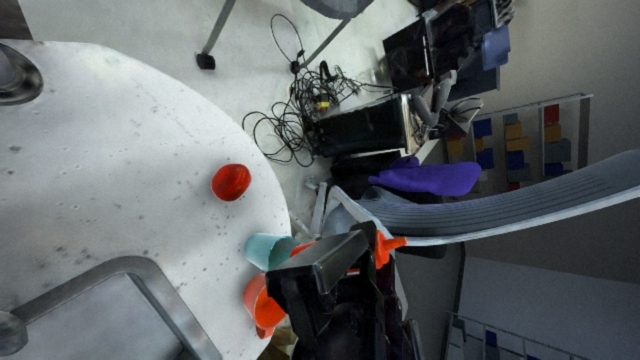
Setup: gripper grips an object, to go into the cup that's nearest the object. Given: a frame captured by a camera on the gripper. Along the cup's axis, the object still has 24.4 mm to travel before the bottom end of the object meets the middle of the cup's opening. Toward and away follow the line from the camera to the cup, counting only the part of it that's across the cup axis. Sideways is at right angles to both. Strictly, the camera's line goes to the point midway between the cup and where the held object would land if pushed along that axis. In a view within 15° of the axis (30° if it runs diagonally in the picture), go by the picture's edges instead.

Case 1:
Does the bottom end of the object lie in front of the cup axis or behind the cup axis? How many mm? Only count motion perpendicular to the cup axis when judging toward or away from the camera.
0.3 mm behind

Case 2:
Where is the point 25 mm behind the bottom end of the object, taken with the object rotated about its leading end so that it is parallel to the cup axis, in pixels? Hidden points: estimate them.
(316, 268)

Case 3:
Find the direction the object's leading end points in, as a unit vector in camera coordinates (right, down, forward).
[-0.82, 0.30, 0.49]

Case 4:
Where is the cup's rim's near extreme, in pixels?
(269, 252)

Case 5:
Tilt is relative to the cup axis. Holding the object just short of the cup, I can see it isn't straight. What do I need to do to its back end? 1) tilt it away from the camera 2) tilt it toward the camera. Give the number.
2

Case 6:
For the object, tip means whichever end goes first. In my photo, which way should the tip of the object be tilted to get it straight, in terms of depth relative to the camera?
Away from the camera

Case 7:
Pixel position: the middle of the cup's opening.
(285, 257)

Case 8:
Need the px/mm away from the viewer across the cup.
0.7

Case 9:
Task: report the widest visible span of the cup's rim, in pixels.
43

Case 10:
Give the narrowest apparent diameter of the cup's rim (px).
30

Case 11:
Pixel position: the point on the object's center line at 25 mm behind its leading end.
(318, 260)

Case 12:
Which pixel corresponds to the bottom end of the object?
(299, 262)

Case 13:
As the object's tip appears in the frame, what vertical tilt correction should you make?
Tip tilted up

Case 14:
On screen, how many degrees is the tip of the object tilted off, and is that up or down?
18°, down

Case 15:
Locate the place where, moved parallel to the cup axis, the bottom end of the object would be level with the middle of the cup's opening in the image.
(285, 257)
